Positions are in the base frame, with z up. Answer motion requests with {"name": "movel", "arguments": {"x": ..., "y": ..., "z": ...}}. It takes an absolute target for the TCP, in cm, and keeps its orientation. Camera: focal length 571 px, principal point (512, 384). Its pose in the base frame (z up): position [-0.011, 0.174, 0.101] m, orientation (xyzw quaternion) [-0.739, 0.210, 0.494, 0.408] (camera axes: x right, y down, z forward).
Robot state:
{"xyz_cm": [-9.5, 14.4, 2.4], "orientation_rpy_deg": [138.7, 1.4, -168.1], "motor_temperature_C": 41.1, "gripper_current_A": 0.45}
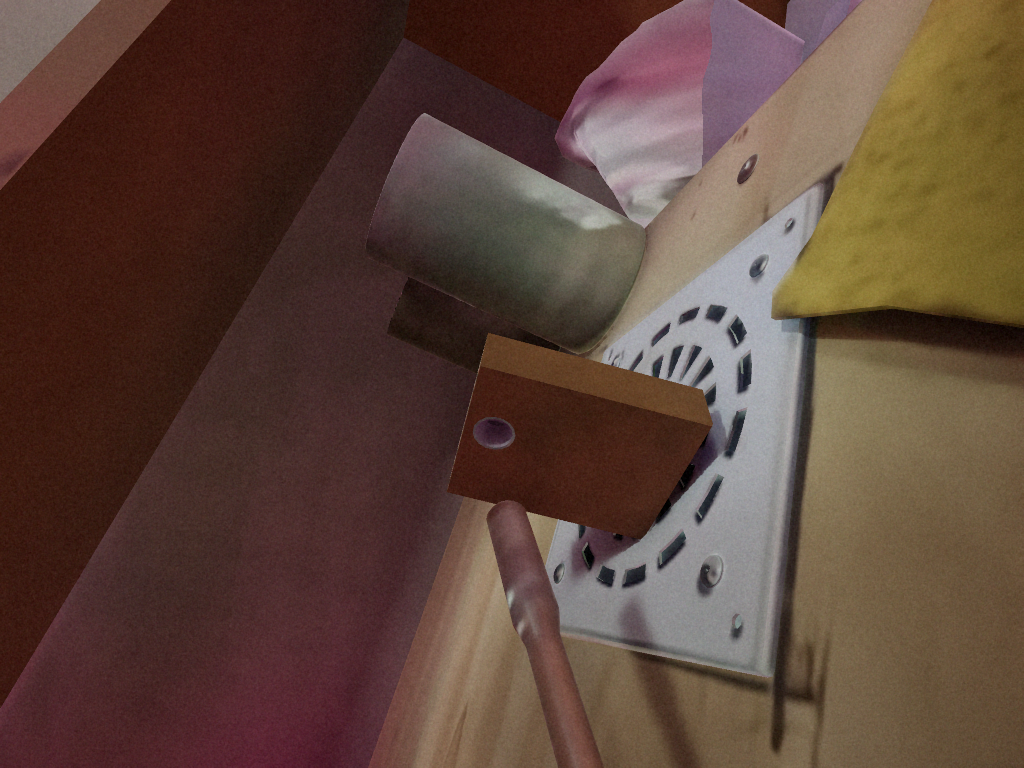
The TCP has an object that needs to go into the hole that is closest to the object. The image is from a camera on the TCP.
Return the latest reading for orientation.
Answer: [138.7, 1.4, -168.1]
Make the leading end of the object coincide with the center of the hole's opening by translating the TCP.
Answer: {"name": "movel", "arguments": {"x": -9.4, "y": 17.3, "z": 3.2}}
